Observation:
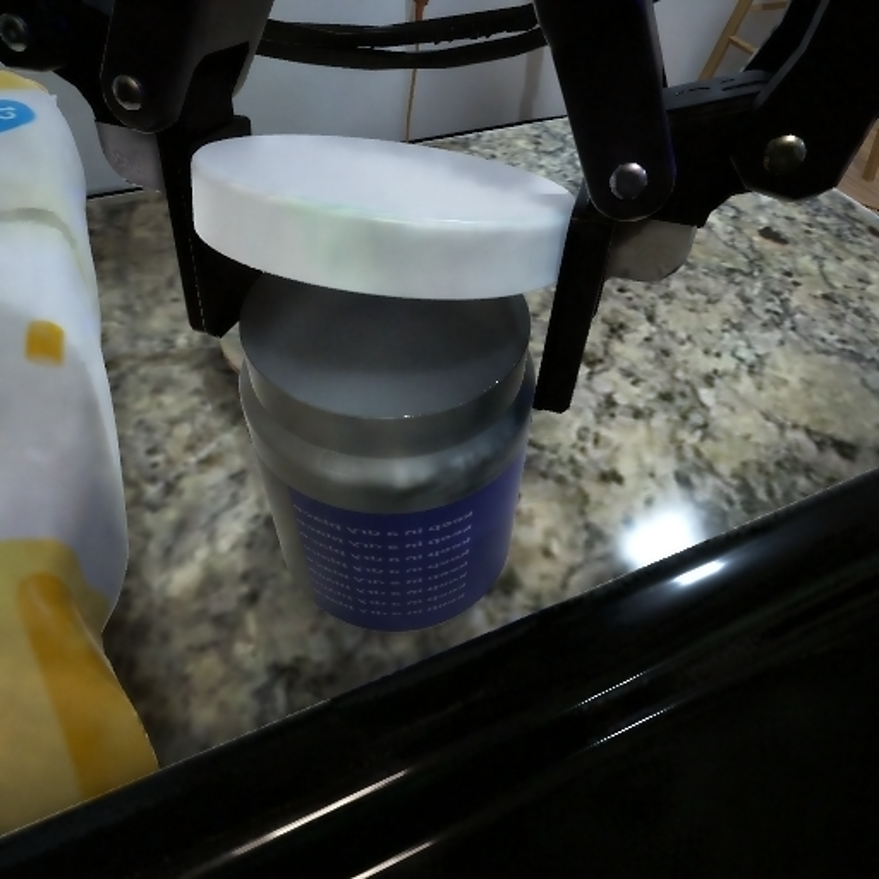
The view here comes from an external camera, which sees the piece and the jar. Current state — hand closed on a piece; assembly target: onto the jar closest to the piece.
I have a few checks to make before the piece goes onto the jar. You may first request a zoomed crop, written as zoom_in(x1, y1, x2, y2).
zoom_in(130, 90, 650, 610)
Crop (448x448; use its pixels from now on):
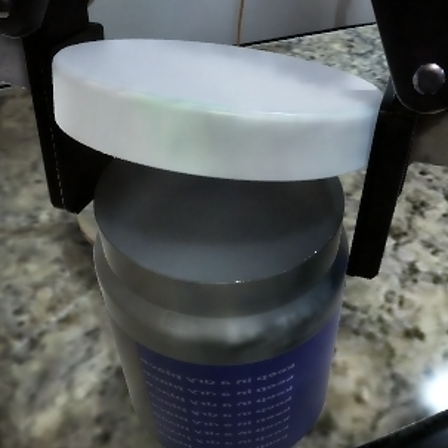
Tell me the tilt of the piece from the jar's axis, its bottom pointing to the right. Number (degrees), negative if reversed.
-6
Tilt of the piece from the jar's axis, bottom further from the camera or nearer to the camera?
nearer
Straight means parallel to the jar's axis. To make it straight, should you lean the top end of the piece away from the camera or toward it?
toward
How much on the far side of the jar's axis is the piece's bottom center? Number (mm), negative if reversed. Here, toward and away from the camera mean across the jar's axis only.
-0.5
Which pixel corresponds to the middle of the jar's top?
[220, 189]
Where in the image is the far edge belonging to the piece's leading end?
[216, 90]
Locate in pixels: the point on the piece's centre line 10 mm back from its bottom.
[225, 75]
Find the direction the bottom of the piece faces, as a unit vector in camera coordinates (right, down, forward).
[-0.13, 0.85, 0.51]
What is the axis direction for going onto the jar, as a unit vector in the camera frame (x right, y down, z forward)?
[-0.04, 0.65, 0.76]
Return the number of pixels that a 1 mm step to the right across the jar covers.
4.3
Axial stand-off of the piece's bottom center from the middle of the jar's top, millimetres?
17.2 mm
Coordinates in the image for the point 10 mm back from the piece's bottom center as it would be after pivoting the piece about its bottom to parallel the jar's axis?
[220, 80]
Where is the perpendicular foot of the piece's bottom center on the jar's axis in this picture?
[219, 124]
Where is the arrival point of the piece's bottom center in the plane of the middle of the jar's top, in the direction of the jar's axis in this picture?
[222, 191]
